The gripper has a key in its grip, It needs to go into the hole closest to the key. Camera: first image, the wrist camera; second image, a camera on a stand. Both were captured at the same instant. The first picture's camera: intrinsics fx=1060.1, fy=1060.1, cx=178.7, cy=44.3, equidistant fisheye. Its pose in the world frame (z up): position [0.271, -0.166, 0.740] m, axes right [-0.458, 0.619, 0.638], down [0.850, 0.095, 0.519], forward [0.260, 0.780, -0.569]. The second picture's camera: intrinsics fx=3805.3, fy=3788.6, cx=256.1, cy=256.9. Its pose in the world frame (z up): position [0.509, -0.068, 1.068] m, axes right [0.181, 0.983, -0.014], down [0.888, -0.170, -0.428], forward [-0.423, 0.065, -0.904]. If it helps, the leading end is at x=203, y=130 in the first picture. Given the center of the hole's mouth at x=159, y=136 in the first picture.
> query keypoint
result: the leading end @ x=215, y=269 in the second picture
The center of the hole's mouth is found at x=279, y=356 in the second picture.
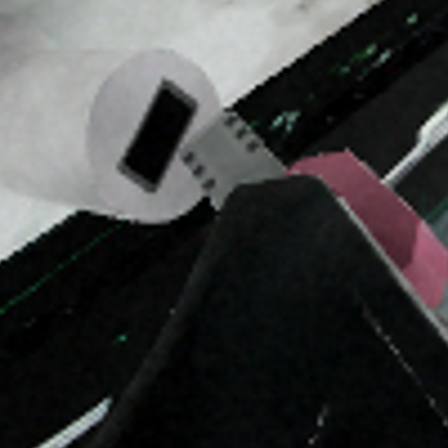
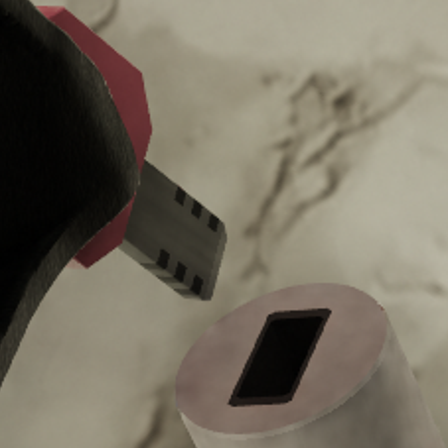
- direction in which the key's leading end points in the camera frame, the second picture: [0.47, 0.38, 0.80]
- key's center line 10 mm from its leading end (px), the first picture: x=228, y=161
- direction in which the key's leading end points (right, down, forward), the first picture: [-0.33, -0.35, 0.88]
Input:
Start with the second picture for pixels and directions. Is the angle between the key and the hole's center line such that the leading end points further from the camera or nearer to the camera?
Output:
further
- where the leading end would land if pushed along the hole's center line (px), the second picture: x=257, y=358
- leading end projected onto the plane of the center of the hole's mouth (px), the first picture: x=146, y=125
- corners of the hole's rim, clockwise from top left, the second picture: x=271, y=319, x=324, y=315, x=288, y=395, x=235, y=398
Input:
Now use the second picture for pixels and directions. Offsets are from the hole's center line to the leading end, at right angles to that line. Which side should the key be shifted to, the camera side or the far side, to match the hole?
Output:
The camera side, 1.7 mm.
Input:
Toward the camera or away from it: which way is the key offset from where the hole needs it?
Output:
Away
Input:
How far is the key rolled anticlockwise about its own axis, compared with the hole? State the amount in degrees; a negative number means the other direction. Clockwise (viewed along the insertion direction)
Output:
-8
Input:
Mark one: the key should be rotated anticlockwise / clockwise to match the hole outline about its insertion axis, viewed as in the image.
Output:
anticlockwise
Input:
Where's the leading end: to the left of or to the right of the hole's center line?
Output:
left
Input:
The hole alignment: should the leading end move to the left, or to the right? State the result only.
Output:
right
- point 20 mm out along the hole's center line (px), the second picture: x=220, y=230
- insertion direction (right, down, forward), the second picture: [0.35, 0.75, 0.56]
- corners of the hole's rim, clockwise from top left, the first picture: x=163, y=85, x=193, y=109, x=154, y=186, x=122, y=163
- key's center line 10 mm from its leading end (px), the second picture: x=174, y=237
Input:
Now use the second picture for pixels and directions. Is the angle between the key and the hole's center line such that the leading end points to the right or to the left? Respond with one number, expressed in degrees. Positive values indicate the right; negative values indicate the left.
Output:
+16
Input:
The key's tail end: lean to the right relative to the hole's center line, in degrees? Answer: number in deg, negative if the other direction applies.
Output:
-16
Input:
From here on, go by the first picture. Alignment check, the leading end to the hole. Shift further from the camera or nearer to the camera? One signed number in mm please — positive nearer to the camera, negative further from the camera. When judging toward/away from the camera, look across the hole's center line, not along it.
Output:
-2.7
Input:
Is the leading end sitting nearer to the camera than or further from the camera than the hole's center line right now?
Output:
nearer
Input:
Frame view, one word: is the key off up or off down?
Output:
up
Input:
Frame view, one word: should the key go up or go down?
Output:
down
